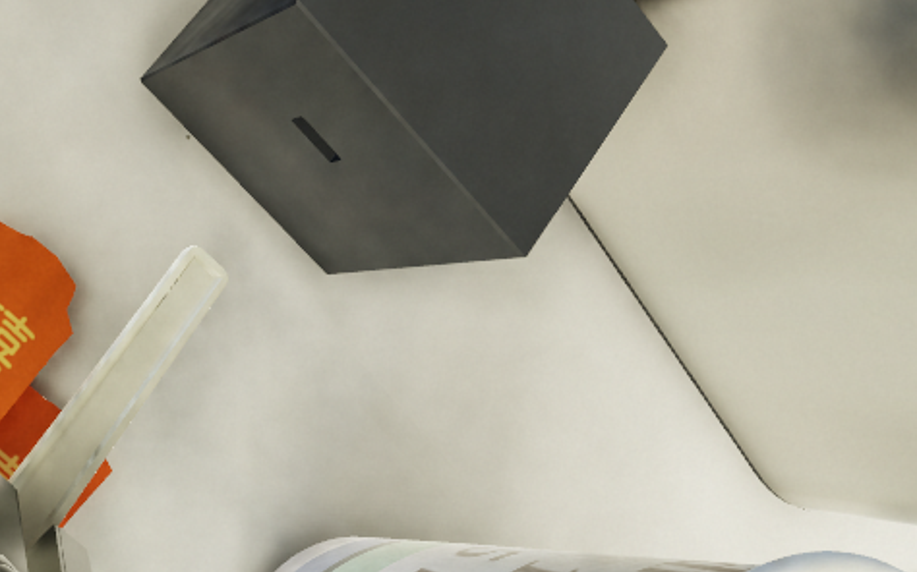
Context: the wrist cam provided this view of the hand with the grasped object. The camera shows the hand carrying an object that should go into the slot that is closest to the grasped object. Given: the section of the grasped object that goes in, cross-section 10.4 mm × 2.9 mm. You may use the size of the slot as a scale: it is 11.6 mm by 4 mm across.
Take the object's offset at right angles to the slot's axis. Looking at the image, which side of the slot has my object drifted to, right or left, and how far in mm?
Left, 1.7 mm
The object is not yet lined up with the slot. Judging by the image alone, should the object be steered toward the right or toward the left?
Toward the right
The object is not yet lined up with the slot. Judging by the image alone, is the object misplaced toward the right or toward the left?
Toward the left
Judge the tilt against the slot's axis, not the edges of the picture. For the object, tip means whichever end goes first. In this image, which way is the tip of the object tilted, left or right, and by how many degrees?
Left, 2.0 degrees
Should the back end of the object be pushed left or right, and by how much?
Left, 2.0°
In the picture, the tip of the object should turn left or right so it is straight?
right
